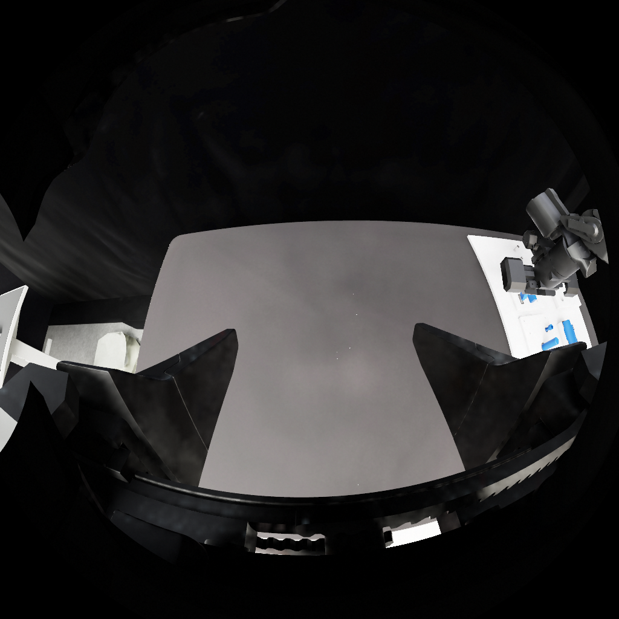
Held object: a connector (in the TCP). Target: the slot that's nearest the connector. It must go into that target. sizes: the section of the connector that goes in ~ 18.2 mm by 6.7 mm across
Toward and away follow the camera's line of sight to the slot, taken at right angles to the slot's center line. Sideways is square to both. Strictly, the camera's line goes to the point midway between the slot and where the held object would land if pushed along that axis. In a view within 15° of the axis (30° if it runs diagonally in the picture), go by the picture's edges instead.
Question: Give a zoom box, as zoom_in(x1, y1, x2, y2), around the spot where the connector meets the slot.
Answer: zoom_in(480, 240, 580, 340)
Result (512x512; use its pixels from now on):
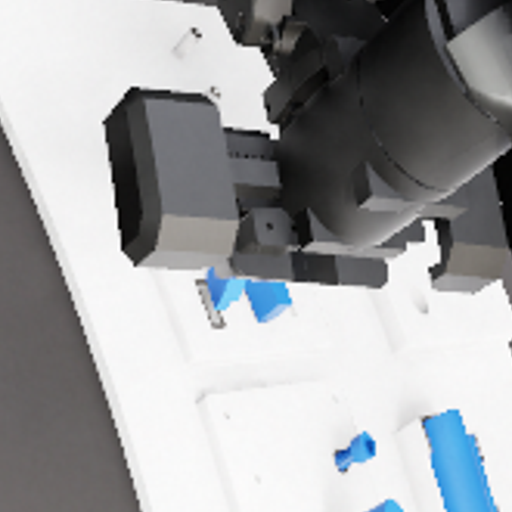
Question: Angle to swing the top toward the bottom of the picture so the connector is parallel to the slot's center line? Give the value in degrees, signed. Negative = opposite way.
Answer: 10
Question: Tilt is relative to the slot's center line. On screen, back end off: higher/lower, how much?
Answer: Higher, 10°
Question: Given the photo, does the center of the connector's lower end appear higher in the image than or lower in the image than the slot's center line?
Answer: Higher
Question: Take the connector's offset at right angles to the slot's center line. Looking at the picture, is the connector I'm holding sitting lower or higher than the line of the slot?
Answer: higher
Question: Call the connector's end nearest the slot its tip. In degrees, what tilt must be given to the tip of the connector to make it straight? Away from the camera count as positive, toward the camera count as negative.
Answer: -12°
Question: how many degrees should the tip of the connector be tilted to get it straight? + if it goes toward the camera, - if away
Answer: +12°
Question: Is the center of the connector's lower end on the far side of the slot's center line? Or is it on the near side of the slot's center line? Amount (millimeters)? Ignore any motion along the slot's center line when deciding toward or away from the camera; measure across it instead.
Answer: Can't tell exactly from this view: somewhere between 6.0 mm to the near side and 5.0 mm to the far side. A closer look or another angle would help.
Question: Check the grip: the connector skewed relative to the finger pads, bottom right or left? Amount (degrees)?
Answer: Hard to tell from this view: probably between 28 degrees left and 10 degrees right. A closer look or another angle would help.
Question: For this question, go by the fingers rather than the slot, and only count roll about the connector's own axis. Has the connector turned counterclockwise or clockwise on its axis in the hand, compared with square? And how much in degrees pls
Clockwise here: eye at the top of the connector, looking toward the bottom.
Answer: Can't tell exactly from this view: somewhere between 21 degrees clockwise and 11 degrees counterclockwise. A closer look or another angle would help.
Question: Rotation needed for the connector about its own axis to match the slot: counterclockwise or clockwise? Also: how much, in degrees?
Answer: Unclear from this view: somewhere between 14 degrees clockwise and 18 degrees counterclockwise. A closer look or another angle would help.
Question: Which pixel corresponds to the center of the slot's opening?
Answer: [210, 303]
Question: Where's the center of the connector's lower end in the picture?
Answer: [215, 292]
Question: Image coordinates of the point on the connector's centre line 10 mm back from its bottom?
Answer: [224, 279]
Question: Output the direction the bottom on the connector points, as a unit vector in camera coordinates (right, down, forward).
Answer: [0.29, 0.49, 0.82]
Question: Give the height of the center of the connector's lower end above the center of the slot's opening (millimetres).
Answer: 5.2 mm
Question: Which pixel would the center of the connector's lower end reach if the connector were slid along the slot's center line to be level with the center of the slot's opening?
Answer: [208, 298]
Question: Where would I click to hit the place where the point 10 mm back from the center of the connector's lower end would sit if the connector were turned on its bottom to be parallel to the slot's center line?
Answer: [229, 281]
